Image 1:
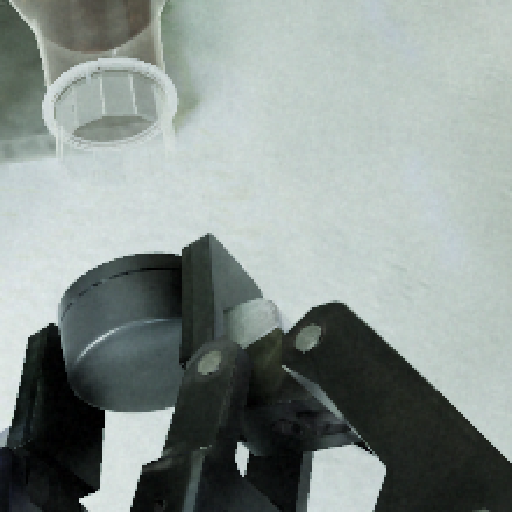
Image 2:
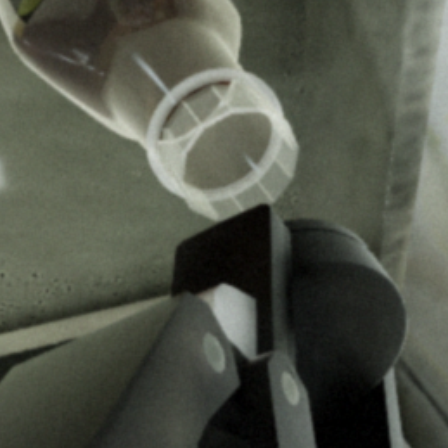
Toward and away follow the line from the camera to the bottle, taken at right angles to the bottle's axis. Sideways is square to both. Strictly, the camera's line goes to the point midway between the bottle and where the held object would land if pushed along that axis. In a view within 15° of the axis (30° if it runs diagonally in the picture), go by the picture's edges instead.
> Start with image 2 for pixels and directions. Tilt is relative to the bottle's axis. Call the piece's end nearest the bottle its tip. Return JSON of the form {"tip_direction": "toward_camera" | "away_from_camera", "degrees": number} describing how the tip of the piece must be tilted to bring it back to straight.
{"tip_direction": "toward_camera", "degrees": 6}
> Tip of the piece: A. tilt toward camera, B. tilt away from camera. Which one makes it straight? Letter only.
A
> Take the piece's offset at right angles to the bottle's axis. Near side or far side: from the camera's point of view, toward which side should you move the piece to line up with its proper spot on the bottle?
Far side
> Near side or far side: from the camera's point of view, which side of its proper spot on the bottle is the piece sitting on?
Near side
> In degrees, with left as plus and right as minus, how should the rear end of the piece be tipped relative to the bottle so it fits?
-4°
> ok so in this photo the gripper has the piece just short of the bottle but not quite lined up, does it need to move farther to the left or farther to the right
farther to the right
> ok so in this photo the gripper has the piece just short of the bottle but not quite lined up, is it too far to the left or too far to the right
too far to the left
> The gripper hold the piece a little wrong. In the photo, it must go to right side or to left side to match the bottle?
Right side
